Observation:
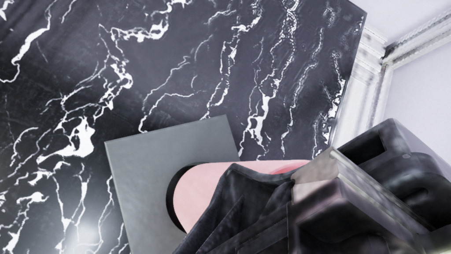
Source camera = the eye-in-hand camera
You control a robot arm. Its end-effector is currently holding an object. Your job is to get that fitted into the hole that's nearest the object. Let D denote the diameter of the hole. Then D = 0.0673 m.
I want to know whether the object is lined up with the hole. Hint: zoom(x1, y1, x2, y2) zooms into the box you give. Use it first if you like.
zoom(130, 104, 280, 254)
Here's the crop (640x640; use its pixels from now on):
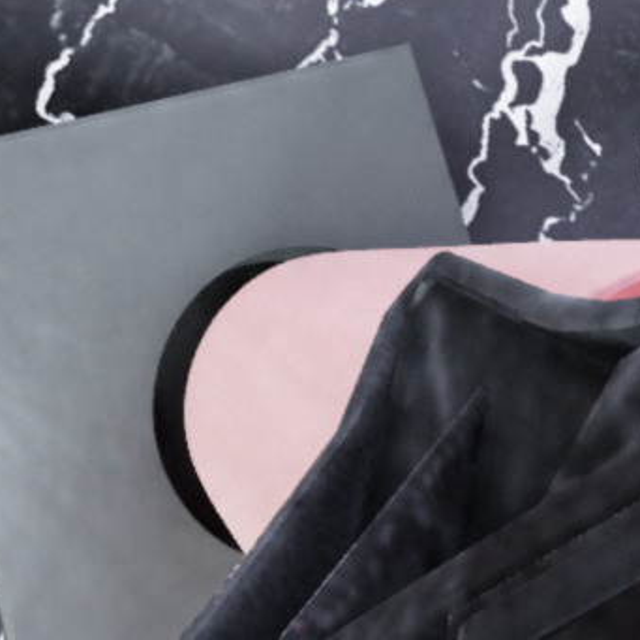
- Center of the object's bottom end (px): (323, 397)
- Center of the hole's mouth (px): (310, 401)
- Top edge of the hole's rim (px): (312, 245)
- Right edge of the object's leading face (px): (450, 396)
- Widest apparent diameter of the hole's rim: 321 px
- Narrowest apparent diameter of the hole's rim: 302 px
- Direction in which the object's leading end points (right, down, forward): [-0.43, 0.01, 0.90]
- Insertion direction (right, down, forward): [-0.32, 0.24, 0.92]
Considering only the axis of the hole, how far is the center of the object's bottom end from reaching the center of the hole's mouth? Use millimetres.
Unclear when looking along the axis: about 1 to 32 mm. A look from the side would settle it.
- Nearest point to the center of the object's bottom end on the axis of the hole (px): (322, 400)
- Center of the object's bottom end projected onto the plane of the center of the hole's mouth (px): (310, 399)
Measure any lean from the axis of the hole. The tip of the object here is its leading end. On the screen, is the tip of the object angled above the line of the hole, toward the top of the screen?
Yes
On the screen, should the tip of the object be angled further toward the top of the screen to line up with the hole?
No
